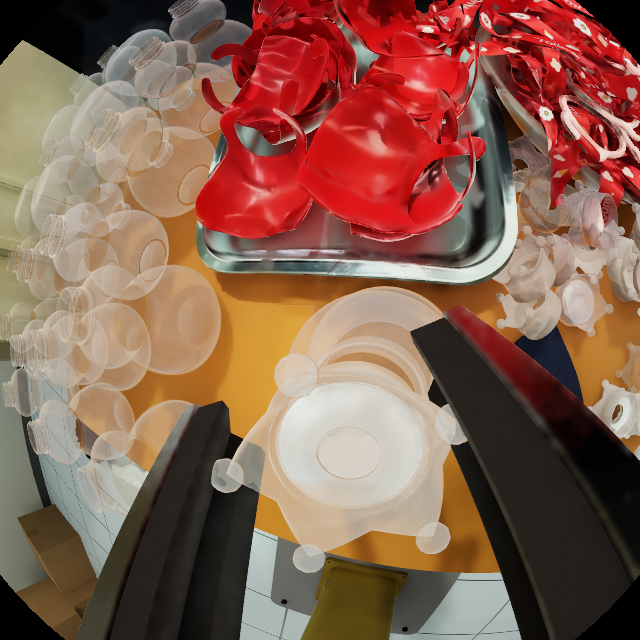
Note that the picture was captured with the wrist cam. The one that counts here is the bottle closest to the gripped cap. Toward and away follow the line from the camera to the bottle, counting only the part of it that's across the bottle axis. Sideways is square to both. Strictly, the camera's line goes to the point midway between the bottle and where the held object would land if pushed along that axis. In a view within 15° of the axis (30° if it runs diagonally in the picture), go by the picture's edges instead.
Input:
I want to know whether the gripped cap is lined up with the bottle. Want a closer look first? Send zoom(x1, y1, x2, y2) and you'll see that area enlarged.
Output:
zoom(190, 310, 470, 590)
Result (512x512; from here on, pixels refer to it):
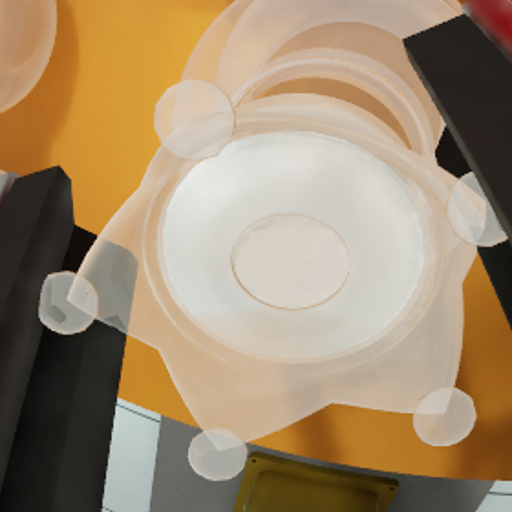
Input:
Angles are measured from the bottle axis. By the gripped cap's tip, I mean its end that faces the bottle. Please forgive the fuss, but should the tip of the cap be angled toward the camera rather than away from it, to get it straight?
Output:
No
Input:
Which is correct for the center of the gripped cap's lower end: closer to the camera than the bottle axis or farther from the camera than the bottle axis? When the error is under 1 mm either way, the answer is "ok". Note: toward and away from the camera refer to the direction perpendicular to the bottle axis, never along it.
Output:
farther
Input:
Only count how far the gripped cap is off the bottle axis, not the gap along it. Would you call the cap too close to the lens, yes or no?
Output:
No
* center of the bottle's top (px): (310, 181)
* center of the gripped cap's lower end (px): (298, 216)
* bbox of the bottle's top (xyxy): [200, 65, 428, 285]
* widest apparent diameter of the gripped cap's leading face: 250 px
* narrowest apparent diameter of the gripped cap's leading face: 223 px
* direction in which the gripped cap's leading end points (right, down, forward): [0.18, -0.06, 0.98]
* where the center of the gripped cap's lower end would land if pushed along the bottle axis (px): (302, 208)
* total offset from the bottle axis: 4.7 mm
